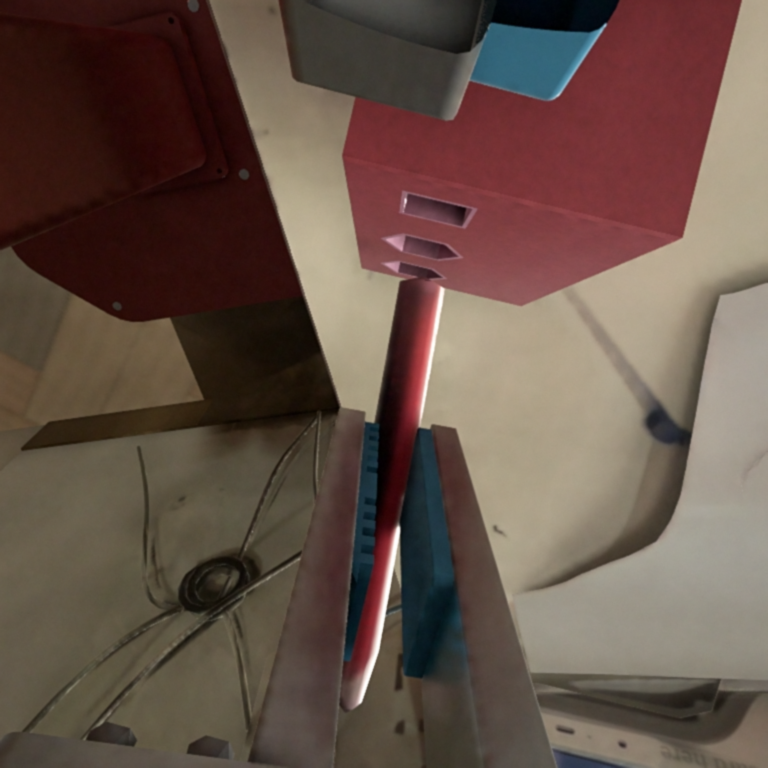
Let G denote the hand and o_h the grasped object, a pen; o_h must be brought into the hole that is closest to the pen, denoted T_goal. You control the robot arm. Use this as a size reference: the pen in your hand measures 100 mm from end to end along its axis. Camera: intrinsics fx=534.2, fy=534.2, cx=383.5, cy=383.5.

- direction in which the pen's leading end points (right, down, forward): [0.18, -0.98, 0.02]
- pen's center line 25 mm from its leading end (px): (404, 384)

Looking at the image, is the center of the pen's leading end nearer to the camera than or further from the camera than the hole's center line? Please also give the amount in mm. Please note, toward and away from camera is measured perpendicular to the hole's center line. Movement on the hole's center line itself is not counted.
6 mm further

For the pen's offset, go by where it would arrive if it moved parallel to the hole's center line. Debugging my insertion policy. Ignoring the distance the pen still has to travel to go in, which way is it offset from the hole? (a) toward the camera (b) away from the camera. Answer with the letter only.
b
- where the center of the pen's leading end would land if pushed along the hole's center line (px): (428, 255)

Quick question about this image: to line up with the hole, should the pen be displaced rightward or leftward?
It should be displaced leftward.
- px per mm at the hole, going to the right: 4.6
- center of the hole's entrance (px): (422, 248)

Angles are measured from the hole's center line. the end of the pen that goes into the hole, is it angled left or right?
left

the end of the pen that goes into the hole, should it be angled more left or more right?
right
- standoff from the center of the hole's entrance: 5 mm

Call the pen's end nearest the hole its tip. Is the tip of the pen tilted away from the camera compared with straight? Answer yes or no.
yes

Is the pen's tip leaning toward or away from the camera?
It's leaning away from the camera.
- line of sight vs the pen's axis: 77°
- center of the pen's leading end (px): (423, 276)
